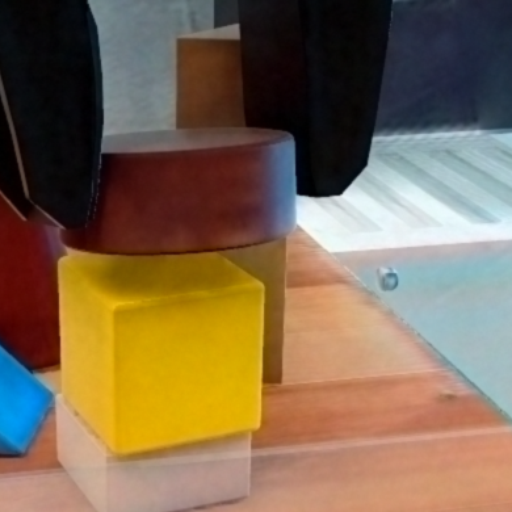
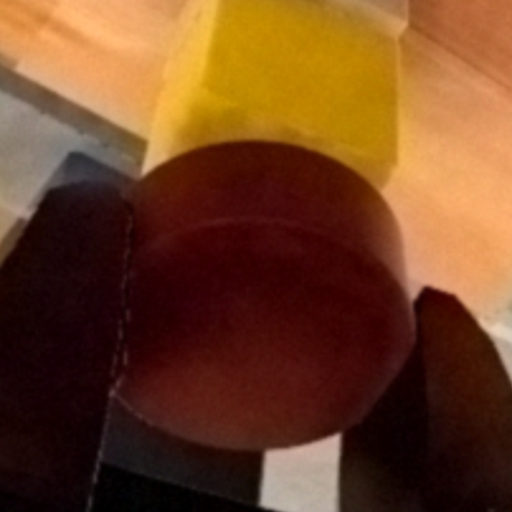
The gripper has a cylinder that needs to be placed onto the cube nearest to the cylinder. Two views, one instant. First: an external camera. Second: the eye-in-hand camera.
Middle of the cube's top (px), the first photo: (158, 268)
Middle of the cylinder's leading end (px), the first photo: (177, 236)
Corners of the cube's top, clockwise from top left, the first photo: (55, 255), (198, 236), (267, 282), (112, 305)
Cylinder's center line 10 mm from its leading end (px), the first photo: (174, 177)
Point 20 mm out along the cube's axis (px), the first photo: (158, 157)
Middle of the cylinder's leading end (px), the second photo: (253, 261)
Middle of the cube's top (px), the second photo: (259, 199)
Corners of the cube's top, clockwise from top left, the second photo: (200, 90), (402, 169), (309, 292), (127, 228)
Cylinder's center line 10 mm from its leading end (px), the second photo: (252, 312)
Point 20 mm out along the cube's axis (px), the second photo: (245, 314)
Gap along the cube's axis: 7.0 mm
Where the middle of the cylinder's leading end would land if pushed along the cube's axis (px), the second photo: (258, 223)
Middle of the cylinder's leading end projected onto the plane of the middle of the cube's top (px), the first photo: (177, 274)
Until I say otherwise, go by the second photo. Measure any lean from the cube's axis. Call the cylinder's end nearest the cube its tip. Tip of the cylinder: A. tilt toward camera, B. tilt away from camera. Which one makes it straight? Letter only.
A
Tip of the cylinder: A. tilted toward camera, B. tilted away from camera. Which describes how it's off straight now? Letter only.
B
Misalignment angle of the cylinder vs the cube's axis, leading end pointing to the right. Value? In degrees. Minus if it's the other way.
-3
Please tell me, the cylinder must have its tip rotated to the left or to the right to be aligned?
To the right.
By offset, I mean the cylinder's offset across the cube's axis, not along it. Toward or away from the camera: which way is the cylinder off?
Away from the camera
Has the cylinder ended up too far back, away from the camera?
Yes
